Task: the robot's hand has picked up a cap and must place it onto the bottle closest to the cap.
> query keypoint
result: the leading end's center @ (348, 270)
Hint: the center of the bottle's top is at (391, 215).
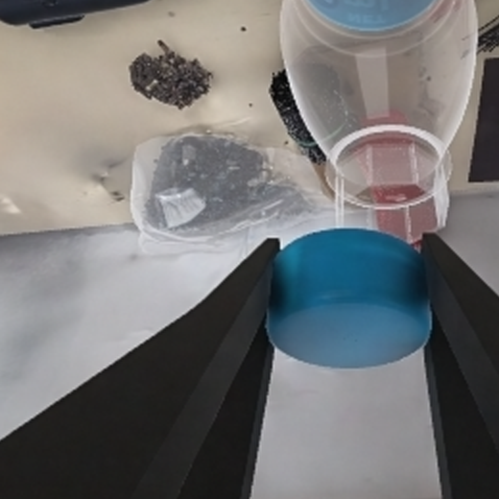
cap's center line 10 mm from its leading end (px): (348, 317)
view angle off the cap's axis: 61°
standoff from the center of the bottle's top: 12.1 mm
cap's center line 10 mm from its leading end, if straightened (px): (349, 317)
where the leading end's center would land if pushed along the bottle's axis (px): (348, 221)

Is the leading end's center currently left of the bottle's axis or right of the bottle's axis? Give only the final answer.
left

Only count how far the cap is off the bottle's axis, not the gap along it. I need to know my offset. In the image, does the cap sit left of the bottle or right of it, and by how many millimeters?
Left of it, 9.8 mm

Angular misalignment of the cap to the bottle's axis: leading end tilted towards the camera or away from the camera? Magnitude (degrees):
2° away

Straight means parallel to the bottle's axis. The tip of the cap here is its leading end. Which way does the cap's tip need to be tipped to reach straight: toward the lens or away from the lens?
Toward the lens, by 2°.

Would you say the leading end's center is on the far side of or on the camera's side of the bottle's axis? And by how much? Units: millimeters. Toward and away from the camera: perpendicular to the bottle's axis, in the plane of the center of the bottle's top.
2.2 mm to the far side

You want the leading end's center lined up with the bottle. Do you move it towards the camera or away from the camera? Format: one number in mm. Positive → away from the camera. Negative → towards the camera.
-2.2
